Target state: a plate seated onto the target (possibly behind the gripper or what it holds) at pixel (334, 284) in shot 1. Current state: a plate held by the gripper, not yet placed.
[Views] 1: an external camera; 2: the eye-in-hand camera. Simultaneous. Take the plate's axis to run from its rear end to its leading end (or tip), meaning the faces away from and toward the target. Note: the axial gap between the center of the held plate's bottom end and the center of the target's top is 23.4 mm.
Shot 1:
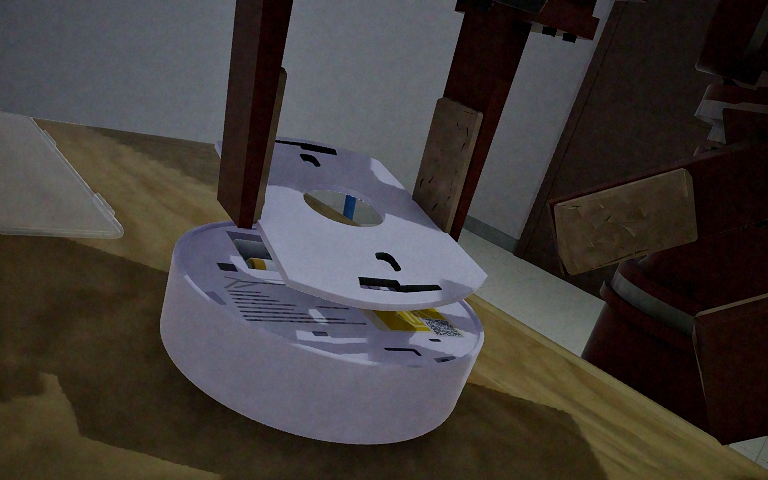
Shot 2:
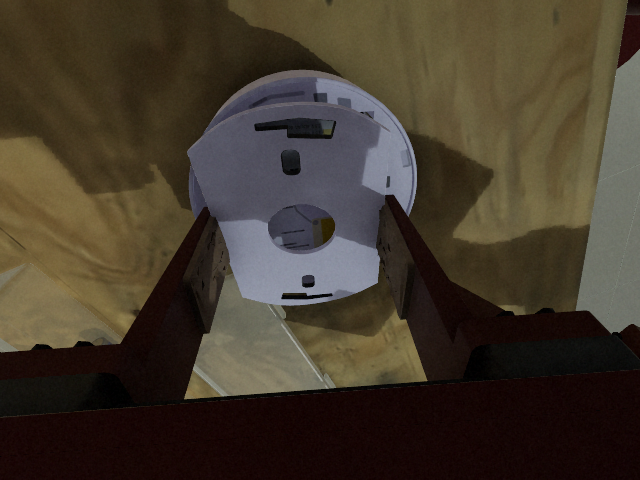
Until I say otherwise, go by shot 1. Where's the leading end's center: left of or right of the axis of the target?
left
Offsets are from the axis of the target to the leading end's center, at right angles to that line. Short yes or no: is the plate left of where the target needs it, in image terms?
Yes
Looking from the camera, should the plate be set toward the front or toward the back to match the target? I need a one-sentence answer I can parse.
It should be set toward the back.
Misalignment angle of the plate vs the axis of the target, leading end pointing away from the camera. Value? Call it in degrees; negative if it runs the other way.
11
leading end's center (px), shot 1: (341, 211)
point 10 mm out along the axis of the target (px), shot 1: (343, 255)
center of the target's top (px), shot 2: (307, 199)
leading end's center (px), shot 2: (300, 227)
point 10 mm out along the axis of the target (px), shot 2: (309, 210)
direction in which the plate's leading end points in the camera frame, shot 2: [-0.06, -0.71, 0.71]
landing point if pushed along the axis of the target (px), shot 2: (296, 198)
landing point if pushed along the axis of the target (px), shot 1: (319, 282)
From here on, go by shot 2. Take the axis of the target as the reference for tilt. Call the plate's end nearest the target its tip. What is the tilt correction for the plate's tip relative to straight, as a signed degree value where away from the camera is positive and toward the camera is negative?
+10°
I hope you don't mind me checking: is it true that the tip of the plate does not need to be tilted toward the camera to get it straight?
Yes
